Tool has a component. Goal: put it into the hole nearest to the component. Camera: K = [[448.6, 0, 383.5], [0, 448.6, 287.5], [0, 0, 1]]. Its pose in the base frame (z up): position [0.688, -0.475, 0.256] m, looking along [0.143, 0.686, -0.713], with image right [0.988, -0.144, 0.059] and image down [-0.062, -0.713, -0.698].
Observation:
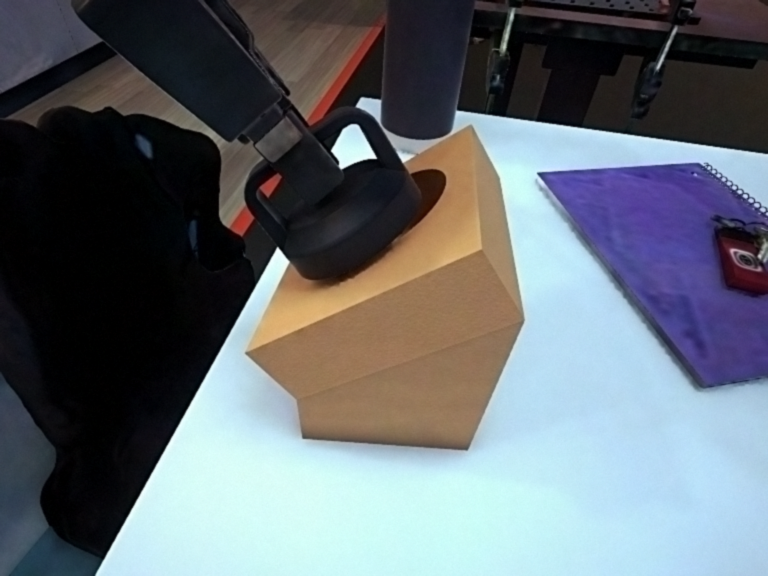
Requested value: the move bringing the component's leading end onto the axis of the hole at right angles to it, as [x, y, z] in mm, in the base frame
[12.6, 11.4, 5.4]
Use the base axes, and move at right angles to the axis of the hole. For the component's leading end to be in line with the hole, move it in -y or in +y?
+y
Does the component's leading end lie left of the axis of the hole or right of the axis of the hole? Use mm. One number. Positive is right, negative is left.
-16.1
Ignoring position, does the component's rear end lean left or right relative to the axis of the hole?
right
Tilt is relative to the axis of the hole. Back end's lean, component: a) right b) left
a
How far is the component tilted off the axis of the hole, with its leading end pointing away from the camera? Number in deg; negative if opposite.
1
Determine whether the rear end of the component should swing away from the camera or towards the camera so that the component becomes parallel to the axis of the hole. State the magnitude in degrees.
away, 1°
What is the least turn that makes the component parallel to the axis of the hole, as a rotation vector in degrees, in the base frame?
[-1, -2, 0]
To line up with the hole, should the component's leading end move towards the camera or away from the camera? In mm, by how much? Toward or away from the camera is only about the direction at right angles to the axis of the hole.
away, 7.7 mm
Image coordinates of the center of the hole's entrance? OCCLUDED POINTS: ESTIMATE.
(383, 214)
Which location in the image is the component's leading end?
(357, 229)
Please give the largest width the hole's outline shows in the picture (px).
143 px
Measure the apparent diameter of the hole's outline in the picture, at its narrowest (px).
51 px
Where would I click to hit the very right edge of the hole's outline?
(441, 170)
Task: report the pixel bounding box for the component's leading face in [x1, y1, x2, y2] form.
[298, 185, 421, 280]
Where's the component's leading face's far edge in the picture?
(345, 209)
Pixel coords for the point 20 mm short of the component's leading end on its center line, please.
(336, 199)
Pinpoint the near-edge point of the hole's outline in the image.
(402, 235)
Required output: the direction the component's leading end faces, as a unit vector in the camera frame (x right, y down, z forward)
[0.51, 0.70, 0.49]
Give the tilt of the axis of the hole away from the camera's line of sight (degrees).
69°
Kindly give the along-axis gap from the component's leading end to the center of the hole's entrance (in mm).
4.5 mm
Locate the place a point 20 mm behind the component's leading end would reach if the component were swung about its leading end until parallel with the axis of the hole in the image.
(334, 199)
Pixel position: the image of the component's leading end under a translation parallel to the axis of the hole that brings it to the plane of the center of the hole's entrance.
(362, 236)
